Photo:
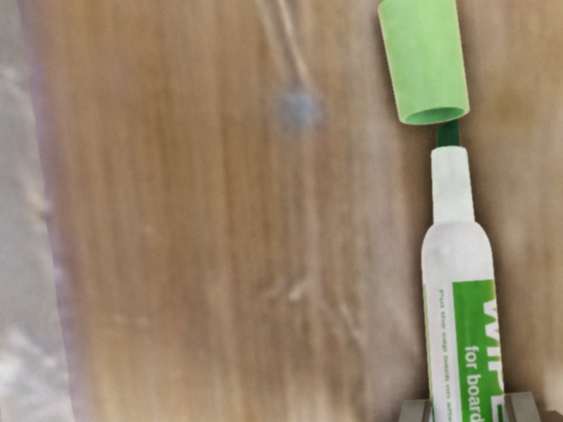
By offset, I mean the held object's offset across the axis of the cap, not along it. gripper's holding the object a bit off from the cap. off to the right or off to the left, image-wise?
to the right

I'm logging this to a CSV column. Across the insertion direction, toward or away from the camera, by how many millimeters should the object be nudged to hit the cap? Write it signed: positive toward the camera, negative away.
1.9

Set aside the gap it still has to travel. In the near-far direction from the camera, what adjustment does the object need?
Move it nearer the camera.

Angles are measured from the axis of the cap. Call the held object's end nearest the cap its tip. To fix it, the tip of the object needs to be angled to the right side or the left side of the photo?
It needs to be angled to the left side.
